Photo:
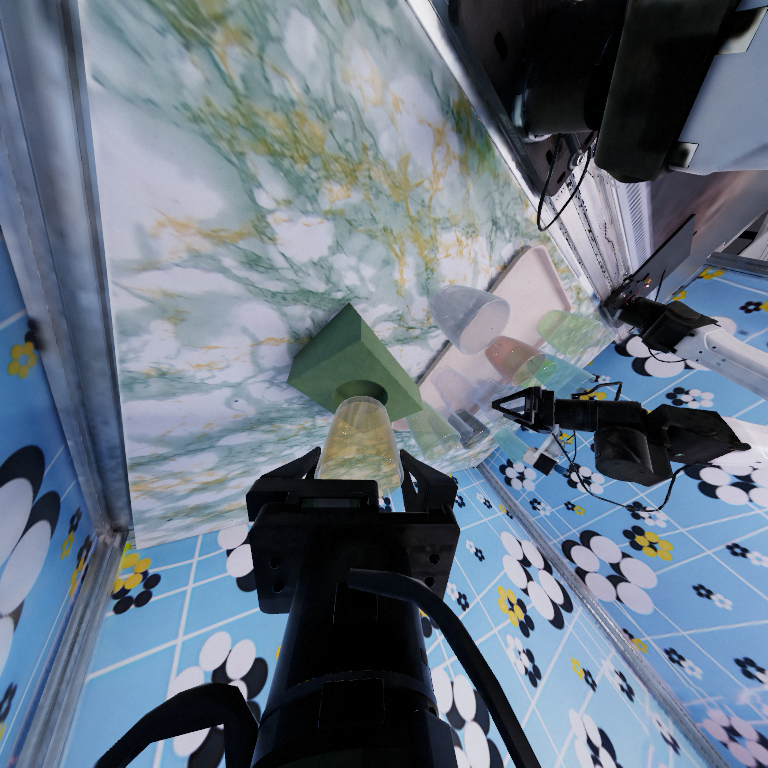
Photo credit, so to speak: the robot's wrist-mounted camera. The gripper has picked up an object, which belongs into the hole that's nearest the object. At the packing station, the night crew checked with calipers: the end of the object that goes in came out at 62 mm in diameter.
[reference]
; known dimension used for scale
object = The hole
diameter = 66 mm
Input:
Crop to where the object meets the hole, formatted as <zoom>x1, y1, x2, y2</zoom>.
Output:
<zoom>270, 310, 470, 510</zoom>
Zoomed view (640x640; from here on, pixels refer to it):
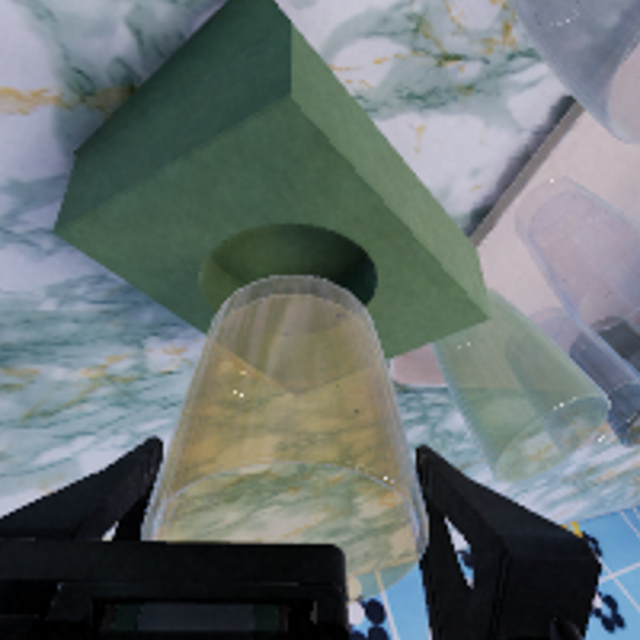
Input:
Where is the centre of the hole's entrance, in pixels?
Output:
[289, 284]
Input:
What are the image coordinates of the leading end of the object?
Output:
[293, 332]
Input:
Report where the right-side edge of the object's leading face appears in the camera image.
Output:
[371, 332]
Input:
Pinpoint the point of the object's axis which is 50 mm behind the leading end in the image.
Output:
[290, 453]
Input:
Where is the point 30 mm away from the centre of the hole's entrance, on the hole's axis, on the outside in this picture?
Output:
[288, 352]
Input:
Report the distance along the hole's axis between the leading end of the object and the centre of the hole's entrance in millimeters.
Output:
24.2 mm
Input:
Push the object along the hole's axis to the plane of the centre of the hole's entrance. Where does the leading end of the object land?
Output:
[293, 278]
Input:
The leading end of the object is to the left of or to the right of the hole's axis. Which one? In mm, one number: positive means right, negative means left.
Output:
1.5
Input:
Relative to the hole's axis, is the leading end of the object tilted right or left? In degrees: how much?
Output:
Right, 1°
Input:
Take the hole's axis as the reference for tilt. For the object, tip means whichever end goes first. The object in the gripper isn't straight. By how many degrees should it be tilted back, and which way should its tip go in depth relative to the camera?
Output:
11°, tip toward the camera
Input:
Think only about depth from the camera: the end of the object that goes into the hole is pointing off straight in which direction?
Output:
Away from the camera
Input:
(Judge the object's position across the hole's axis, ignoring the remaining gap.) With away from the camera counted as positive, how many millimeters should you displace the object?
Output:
3.5 mm
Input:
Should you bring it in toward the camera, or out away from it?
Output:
Out away from it
